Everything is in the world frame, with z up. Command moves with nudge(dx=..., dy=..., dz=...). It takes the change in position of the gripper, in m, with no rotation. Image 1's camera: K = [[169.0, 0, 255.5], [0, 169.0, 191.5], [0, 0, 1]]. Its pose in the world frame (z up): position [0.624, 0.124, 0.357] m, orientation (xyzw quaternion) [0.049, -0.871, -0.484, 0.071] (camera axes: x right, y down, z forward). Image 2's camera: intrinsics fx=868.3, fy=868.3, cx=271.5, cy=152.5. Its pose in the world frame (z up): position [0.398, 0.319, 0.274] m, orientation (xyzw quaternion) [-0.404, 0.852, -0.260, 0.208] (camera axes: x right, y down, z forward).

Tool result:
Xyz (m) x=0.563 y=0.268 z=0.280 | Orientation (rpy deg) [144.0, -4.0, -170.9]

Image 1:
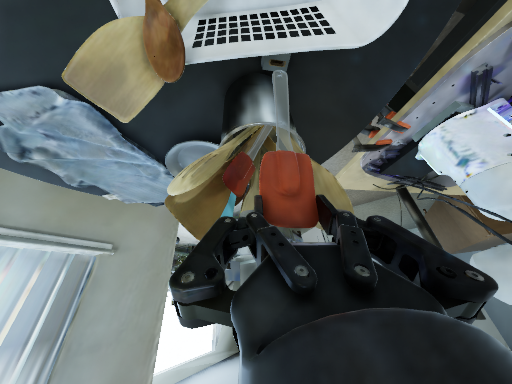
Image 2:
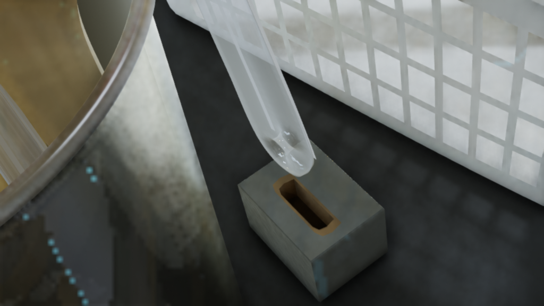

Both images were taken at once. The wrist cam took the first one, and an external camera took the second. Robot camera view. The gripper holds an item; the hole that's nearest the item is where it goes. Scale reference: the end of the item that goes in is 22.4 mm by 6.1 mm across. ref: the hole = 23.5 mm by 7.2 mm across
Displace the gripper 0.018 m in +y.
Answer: nudge(dx=0.000, dy=0.018, dz=0.000)
